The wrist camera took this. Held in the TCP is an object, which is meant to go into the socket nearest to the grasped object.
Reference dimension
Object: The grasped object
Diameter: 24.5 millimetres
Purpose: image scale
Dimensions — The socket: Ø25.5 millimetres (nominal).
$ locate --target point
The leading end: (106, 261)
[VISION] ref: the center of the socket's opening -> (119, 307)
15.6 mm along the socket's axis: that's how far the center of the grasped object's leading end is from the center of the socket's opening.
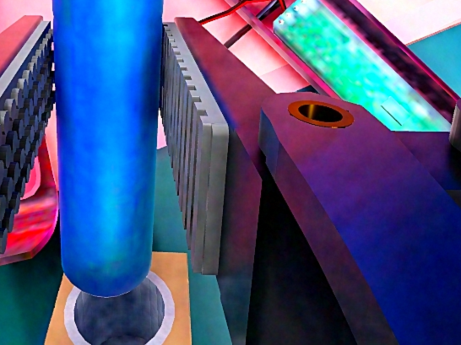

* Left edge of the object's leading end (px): (62, 263)
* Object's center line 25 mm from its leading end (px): (106, 185)
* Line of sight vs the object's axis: 43°
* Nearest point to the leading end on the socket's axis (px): (115, 262)
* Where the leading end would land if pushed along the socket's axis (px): (110, 306)
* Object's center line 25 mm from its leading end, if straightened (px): (99, 183)
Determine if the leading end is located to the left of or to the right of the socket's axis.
Left
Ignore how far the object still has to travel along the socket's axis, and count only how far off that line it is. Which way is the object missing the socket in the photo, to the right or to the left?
It's missing it to the left.
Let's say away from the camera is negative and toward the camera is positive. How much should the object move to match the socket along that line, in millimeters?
+0.8 mm
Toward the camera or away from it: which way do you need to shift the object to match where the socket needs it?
Toward
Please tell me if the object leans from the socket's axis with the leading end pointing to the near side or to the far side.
Far side
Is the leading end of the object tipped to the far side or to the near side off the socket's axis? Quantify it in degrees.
3° to the far side
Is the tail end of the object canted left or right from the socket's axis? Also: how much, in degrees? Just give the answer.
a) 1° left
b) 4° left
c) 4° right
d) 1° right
c
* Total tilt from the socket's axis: 5°
